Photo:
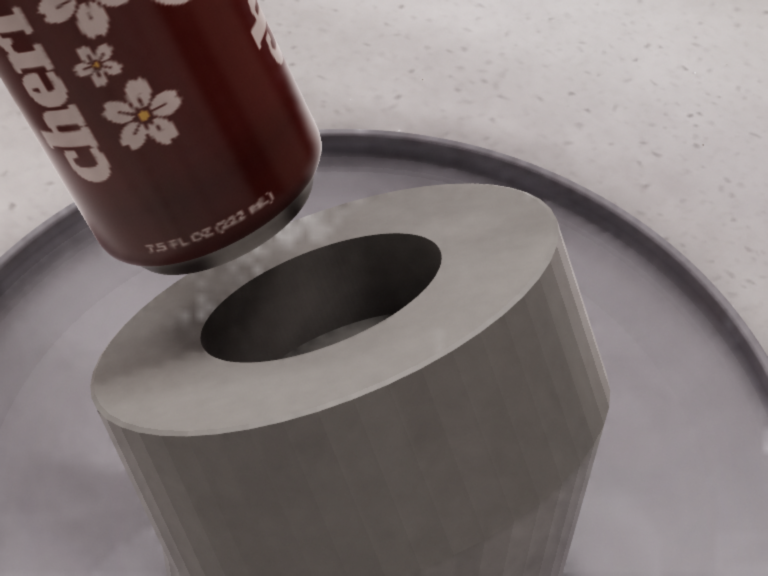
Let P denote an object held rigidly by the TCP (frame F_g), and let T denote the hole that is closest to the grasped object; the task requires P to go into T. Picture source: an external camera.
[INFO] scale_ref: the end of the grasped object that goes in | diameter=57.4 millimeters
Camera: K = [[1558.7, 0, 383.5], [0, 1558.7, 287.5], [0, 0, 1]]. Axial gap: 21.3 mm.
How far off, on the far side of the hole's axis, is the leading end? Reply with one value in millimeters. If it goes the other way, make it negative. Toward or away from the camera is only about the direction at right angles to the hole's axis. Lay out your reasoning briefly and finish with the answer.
Leading end at (224, 214), hole at (320, 294)
Gap along the axis ≈ 21.3 mm
Pushed straight in, it lands at (256, 292)
Its miss has a component of 25.5 px farther from the camera
Scale that way ≈ 1.53 px/mm
Offset = 25.5 / 1.53 = 16.7 mm
So: +16.7

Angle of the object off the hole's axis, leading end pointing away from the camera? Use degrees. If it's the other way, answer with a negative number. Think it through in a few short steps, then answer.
If it were straight, the object would be seen about 72° from end-on
It's seen about 63° from end-on
Its tail end leans 72 - 63 = 9° closer to the camera, so its leading end points farther from the camera
So: +9

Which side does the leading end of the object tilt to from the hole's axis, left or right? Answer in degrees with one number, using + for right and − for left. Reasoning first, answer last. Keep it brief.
Leading end at (224, 214)
50 mm back along its center line: (127, 34)
If it were straight, that would be at (143, 16)
The difference has a component of 20.0 px left
At about 4.53 px/mm, that's 20.0 / 4.53 = 4.4 mm
Its tail end leans asin(4.4 / 50) = 5° that way, so its leading end points right
So: +5
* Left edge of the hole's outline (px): (200, 342)
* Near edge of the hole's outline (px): (341, 341)
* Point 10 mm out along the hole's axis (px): (305, 256)
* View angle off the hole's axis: 68°
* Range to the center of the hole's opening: 36.2 cm
